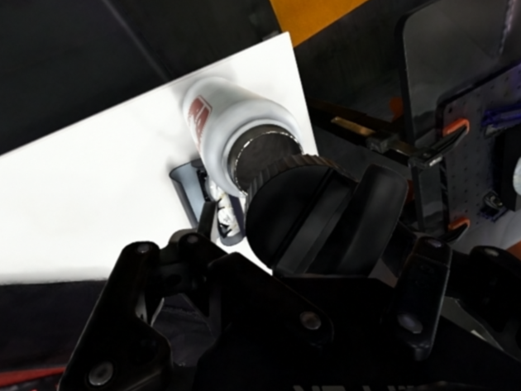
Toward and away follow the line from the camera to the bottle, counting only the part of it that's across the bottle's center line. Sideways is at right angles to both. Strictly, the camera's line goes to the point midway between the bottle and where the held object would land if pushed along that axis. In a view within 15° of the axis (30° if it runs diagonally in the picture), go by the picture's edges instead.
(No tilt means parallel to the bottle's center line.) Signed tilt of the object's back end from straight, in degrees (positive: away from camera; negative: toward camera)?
-15°
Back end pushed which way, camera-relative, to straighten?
Away from the camera.
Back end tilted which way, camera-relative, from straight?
Toward the camera.
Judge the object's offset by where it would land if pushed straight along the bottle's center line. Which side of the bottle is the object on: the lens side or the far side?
the far side
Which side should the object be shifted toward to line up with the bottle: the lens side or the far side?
the lens side
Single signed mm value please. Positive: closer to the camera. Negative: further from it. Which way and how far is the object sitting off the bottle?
-5.0
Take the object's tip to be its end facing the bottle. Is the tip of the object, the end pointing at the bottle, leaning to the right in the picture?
Yes
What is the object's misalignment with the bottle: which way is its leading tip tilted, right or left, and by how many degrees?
Right, 8 degrees
